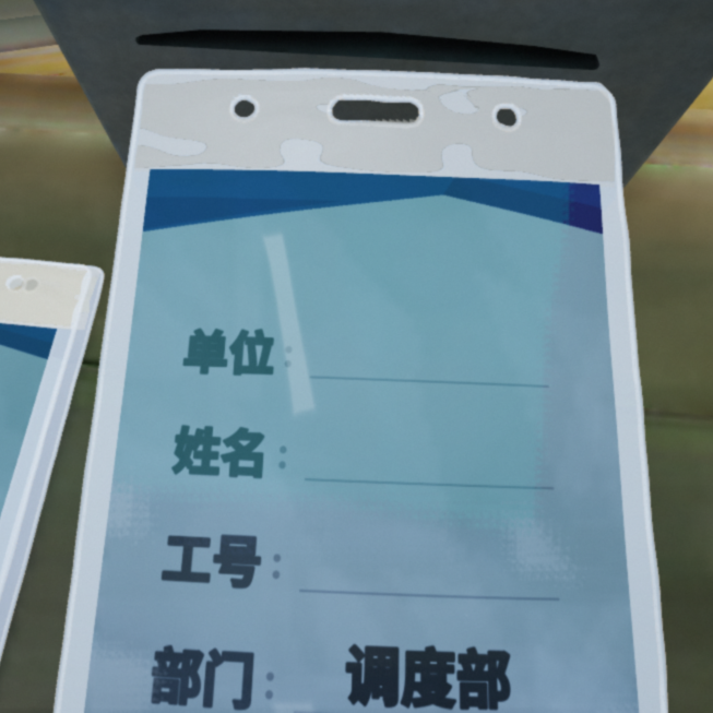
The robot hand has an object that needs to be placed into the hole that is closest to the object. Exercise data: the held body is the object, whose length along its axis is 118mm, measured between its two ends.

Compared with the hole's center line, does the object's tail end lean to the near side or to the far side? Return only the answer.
far side
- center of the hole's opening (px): [365, 44]
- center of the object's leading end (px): [376, 74]
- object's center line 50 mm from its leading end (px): [368, 400]
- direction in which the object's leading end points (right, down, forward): [0.04, -0.97, 0.23]
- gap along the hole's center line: 6 mm
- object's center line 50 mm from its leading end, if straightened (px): [358, 387]
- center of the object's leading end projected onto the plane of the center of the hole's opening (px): [377, 44]
